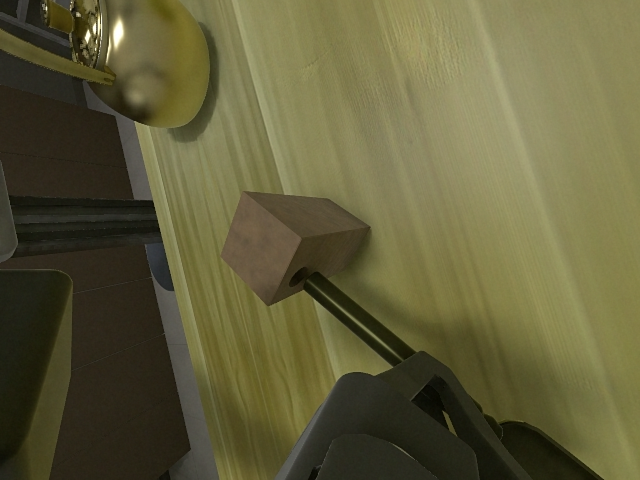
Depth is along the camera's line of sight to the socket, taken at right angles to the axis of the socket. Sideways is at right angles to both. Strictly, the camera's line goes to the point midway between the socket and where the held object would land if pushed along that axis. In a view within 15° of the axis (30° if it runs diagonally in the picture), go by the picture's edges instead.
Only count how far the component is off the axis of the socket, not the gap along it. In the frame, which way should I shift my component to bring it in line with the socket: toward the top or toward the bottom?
bottom
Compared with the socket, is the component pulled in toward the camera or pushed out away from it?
Pushed out
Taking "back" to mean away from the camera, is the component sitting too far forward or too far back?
too far back
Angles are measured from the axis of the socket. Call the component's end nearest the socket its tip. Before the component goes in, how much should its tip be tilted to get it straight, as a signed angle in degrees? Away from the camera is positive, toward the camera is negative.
-5°
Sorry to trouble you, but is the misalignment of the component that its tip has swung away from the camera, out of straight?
Yes
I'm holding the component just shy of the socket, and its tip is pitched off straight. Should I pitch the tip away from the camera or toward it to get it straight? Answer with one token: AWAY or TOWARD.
TOWARD
